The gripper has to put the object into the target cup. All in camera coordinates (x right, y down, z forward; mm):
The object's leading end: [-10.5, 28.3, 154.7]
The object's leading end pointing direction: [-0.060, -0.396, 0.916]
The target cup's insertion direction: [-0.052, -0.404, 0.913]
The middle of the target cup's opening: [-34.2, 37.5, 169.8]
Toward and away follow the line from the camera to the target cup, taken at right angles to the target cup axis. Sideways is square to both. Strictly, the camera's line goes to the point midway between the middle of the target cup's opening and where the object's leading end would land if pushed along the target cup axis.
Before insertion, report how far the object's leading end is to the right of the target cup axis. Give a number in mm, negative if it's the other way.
+20.6

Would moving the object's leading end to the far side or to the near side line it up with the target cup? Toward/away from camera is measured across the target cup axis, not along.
Far side

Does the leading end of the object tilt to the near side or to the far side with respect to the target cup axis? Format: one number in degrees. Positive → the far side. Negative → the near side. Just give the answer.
+0.6

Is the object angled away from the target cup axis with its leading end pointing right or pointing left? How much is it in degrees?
0.4° left
